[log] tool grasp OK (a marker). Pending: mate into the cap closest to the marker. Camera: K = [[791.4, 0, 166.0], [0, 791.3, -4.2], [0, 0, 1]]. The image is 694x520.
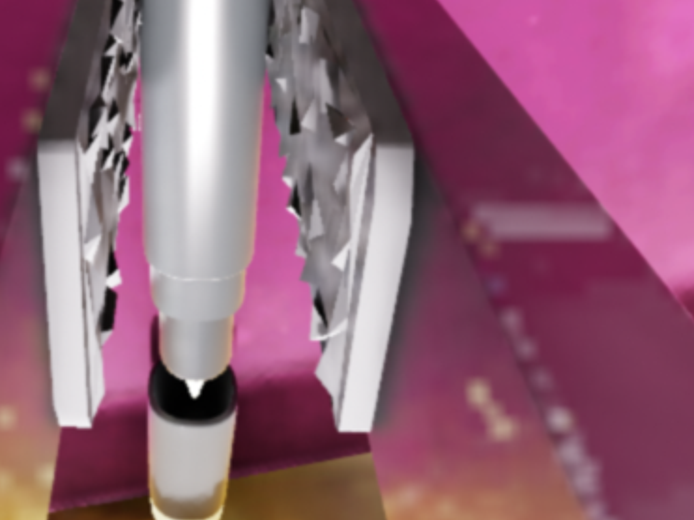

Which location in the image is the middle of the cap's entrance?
[192, 384]

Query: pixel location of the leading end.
[194, 393]

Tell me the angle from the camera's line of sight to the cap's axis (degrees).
39

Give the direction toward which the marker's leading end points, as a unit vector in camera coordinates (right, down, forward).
[0.00, 0.90, 0.44]

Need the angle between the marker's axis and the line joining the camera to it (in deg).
37

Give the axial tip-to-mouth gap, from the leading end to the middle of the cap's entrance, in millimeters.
0.9

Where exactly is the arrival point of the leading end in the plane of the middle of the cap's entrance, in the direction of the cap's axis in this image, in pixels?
[194, 398]

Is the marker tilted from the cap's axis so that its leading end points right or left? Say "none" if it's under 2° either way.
none

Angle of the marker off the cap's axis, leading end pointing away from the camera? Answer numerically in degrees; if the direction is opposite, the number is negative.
1

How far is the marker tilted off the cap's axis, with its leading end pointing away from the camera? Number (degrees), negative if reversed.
1

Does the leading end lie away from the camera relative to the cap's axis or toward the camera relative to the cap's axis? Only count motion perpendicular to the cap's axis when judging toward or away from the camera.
toward

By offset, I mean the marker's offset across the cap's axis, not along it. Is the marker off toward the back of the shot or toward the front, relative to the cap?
Toward the front

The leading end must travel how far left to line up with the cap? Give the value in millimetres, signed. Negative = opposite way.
0.3
